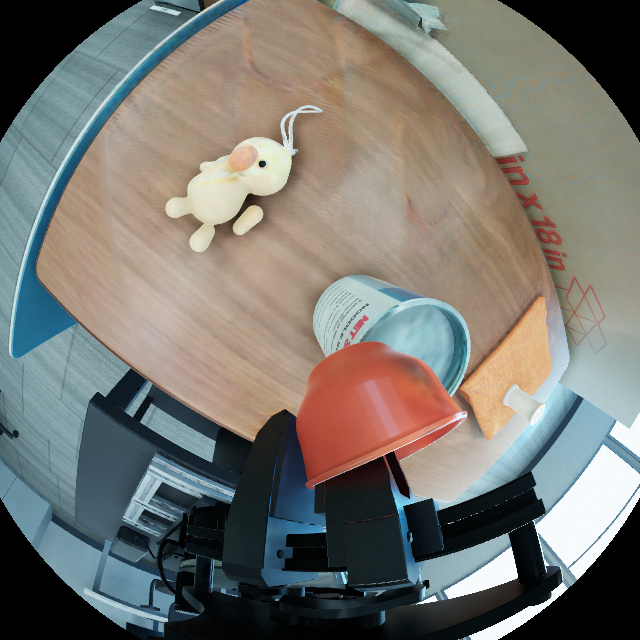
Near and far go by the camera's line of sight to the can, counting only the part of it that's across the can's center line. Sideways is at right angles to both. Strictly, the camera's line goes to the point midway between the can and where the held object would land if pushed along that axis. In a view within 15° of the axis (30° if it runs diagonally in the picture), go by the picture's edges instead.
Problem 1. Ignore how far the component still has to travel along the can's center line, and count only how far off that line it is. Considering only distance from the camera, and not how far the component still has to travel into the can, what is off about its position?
It is too close to the camera
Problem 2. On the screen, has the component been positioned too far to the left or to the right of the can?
It has been positioned too far to the left.
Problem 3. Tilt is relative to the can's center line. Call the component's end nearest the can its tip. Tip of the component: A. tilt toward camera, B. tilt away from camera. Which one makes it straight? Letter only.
B
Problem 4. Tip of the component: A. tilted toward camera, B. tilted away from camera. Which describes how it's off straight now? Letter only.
A
